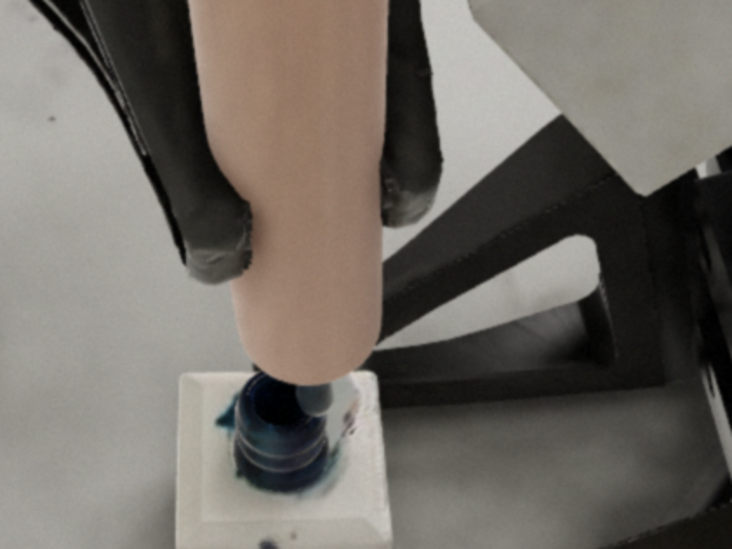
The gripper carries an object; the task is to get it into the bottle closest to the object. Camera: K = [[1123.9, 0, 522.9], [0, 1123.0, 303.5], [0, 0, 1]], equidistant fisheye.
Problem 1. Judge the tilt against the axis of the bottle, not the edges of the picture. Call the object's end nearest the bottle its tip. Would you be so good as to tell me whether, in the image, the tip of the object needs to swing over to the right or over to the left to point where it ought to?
It needs to swing 3° over to the left.
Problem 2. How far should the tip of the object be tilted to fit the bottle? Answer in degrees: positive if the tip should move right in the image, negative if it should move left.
-3°
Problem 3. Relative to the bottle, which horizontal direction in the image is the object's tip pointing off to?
Right
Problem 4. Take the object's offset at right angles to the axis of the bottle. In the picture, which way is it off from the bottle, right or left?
right
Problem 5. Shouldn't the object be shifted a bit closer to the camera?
No
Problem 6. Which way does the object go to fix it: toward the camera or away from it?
Away from the camera, 3 mm.
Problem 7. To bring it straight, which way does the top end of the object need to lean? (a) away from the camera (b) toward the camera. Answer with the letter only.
a
